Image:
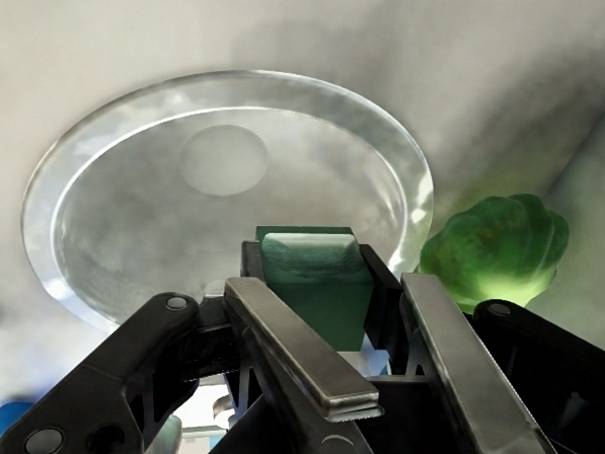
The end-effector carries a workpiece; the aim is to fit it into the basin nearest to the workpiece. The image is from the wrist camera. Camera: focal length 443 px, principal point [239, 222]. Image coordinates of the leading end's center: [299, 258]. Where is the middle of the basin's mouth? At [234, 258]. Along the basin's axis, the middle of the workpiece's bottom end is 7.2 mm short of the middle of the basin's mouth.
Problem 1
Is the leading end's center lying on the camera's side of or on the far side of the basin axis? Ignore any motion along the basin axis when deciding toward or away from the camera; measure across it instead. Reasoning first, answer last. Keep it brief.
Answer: Leading end at [299, 258], basin at [234, 258]
Gap along the axis ≈ 7.2 mm
Pushed straight in, it lands at [296, 244]
Its miss has a component of 3.3 px towards the camera
Scale that way ≈ 1.52 px/mm
Offset = 3.3 / 1.52 = 2.2 mm
Answer: Camera's side
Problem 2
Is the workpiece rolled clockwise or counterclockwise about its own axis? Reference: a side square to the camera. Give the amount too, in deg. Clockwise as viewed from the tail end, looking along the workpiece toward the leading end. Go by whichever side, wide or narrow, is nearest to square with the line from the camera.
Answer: Clockwise, 17 degrees
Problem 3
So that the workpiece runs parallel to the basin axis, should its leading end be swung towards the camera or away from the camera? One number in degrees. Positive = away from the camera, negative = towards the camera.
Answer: -16
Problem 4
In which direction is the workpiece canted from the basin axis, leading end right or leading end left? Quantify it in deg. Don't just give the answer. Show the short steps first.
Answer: Leading end at [299, 258]
30 mm back along its center line: [311, 308]
If it were straight, that would be at [315, 323]
The difference has a component of 2.1 px left
At about 2.86 px/mm, that's 2.1 / 2.86 = 0.7 mm
Its tail end leans asin(0.7 / 30) = 1° that way, so its leading end points right
Answer: Right, 1 degree
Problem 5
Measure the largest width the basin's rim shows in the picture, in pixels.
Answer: 352 px
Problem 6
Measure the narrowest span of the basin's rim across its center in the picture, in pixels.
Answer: 230 px
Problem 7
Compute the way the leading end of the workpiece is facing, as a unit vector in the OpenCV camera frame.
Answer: [-0.02, -0.50, 0.86]
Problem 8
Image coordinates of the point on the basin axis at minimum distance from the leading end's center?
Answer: [235, 272]
